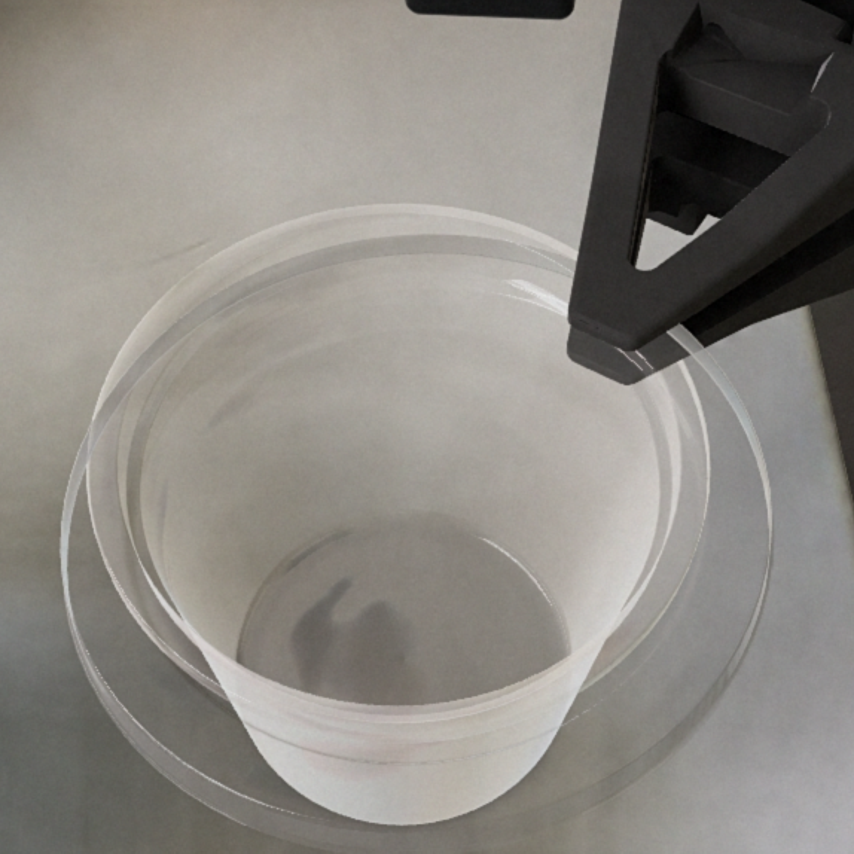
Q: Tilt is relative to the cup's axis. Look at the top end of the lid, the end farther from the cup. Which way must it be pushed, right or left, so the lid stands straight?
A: Right

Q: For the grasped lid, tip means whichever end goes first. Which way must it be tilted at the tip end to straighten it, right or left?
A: left

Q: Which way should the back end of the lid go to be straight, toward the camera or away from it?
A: Toward the camera, by 4°.

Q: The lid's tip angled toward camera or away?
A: toward

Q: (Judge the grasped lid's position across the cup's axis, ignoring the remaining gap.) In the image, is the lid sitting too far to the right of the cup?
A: Yes

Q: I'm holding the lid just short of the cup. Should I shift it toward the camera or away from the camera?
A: I should shift it away from the camera.

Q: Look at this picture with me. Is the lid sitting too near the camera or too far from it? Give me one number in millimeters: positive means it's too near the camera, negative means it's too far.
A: +22 mm

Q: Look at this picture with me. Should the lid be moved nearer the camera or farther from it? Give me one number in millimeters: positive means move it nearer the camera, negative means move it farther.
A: -22 mm
